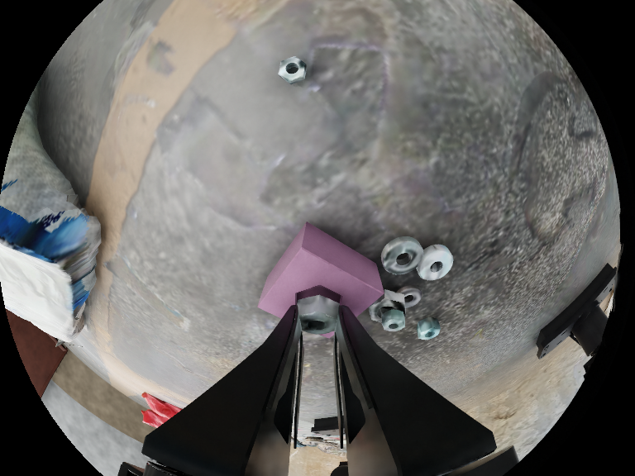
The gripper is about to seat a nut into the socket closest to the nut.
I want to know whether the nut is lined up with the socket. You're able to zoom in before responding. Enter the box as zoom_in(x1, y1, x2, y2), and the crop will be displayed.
zoom_in(270, 240, 370, 340)
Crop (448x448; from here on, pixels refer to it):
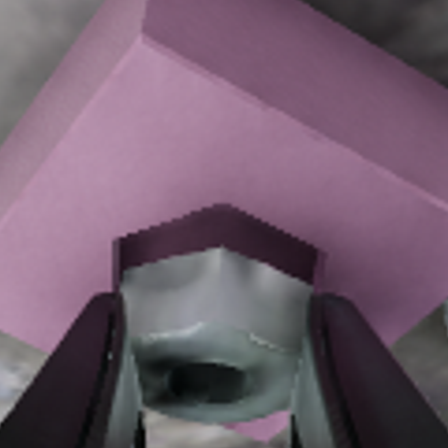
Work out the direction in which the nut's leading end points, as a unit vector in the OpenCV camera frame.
[0.06, -0.62, 0.78]
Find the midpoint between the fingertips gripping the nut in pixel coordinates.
(211, 346)
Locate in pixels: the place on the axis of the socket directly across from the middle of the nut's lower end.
(215, 300)
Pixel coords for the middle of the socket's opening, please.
(215, 289)
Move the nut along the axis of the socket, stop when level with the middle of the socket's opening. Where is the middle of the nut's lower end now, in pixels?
(216, 290)
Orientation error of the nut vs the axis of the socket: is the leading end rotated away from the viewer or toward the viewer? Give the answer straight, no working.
Toward
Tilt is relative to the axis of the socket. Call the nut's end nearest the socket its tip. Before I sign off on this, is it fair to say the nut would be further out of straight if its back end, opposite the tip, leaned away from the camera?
Yes
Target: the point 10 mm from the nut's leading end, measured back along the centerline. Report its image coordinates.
(209, 384)
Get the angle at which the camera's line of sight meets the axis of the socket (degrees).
47.4
